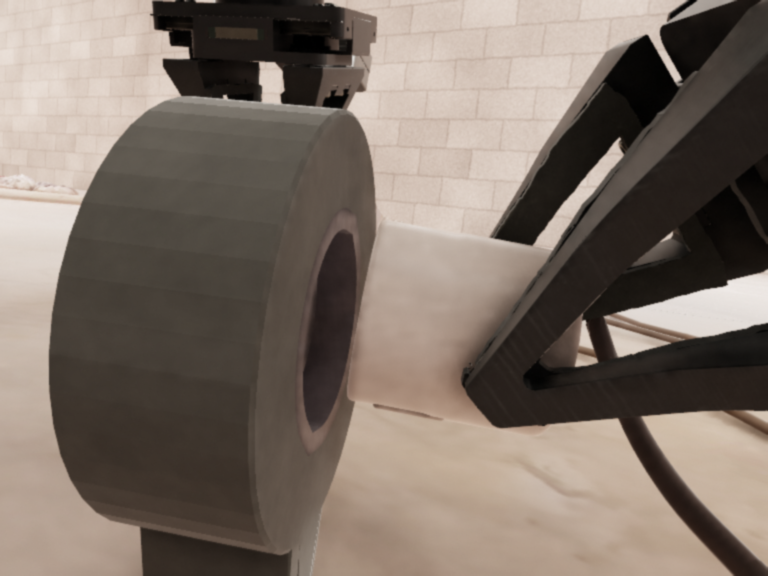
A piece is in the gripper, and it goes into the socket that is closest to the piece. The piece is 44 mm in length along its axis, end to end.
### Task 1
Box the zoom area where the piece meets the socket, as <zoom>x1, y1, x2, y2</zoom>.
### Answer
<zoom>230, 80, 610, 460</zoom>
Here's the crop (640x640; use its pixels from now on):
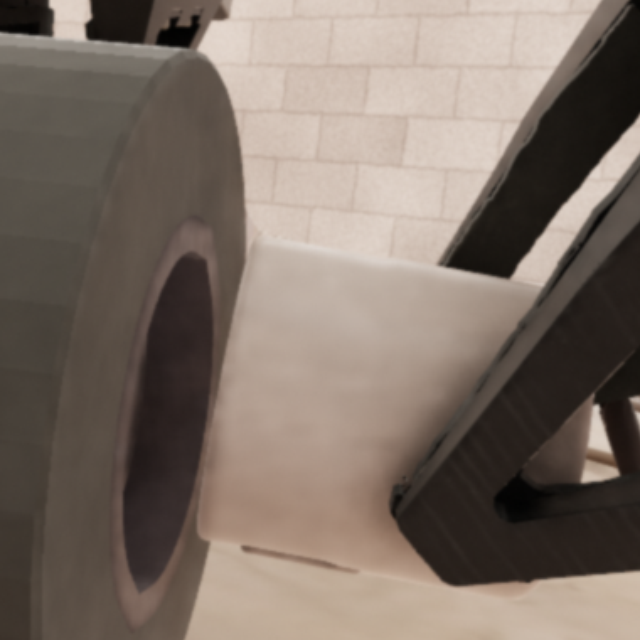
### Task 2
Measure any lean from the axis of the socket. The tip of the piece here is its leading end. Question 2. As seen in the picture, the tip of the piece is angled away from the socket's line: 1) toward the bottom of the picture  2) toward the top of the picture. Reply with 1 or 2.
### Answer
2
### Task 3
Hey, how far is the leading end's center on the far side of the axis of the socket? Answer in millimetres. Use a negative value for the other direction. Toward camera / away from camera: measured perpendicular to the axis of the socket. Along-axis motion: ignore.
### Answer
6.4
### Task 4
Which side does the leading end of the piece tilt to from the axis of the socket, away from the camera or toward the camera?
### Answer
Toward
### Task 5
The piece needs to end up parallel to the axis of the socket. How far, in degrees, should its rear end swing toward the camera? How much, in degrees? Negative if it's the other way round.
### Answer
8
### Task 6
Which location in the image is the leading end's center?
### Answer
(225, 385)
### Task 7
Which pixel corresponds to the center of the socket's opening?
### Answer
(174, 418)
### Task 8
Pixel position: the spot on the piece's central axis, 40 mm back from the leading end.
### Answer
(516, 440)
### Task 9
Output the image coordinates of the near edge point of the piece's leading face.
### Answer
(219, 382)
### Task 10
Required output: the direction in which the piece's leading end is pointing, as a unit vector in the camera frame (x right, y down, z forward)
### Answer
[-0.98, -0.19, 0.01]
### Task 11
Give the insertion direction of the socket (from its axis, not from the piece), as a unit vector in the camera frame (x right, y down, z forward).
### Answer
[-0.98, -0.13, 0.15]
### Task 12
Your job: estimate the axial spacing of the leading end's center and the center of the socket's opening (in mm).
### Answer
4.9 mm
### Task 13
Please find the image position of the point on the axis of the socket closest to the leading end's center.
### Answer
(211, 423)
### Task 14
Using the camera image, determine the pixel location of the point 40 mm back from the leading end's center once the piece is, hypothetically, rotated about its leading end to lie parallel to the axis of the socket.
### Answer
(527, 426)
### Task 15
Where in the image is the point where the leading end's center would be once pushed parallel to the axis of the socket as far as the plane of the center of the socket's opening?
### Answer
(190, 380)
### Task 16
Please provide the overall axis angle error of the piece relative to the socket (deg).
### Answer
8°
